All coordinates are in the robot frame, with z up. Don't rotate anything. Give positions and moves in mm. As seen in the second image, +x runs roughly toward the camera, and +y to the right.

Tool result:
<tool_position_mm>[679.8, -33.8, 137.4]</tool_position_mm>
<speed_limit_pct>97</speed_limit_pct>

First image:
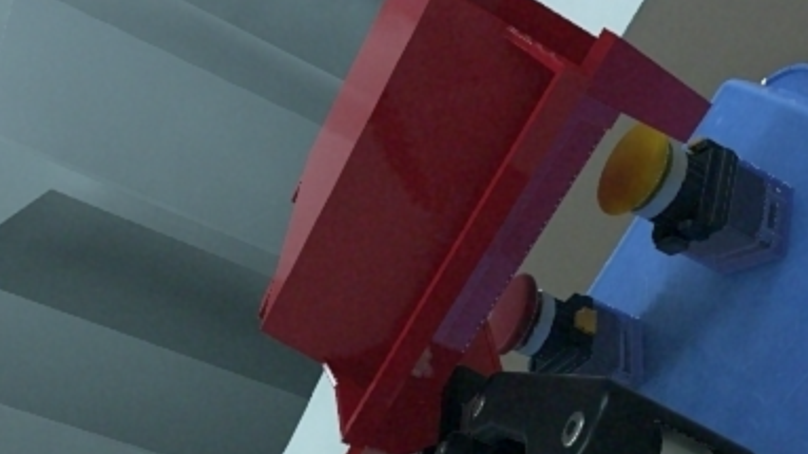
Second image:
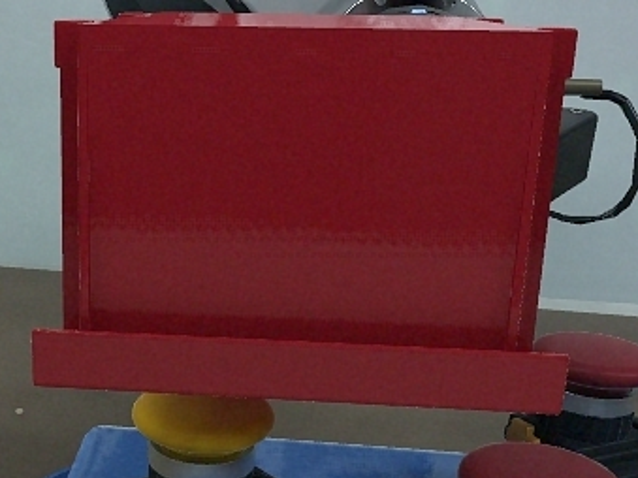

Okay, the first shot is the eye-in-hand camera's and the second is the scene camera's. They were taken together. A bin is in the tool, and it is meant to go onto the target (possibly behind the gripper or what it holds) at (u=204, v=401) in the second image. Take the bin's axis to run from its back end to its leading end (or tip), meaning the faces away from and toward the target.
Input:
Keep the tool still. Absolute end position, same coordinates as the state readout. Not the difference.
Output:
[679.8, -33.8, 137.4]
